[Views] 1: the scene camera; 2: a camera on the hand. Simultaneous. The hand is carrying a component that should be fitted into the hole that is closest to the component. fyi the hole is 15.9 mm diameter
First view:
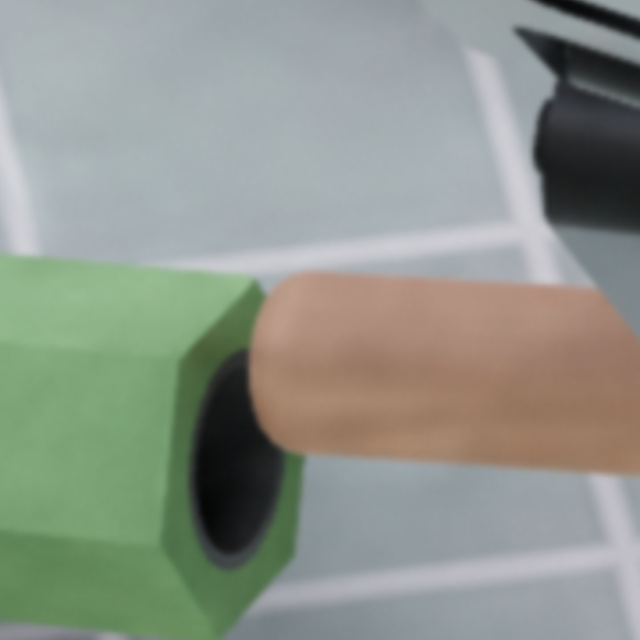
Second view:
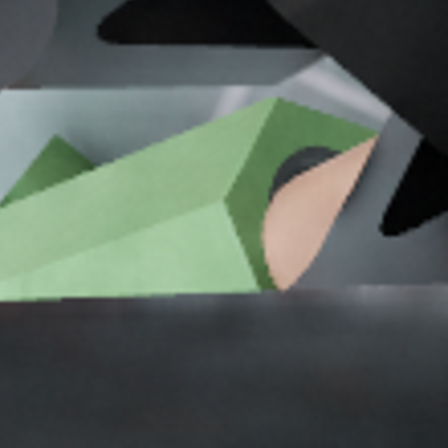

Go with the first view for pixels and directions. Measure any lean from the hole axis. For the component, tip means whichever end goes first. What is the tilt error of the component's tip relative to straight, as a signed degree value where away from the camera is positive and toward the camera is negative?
-5°
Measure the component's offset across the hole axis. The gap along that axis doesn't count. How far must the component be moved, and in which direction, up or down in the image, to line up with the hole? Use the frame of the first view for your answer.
8.5 mm down
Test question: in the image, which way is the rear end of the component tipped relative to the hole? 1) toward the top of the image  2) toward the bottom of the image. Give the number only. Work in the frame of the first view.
1
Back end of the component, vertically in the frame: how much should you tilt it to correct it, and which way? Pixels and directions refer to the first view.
2°, down
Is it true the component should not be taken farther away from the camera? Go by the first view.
No
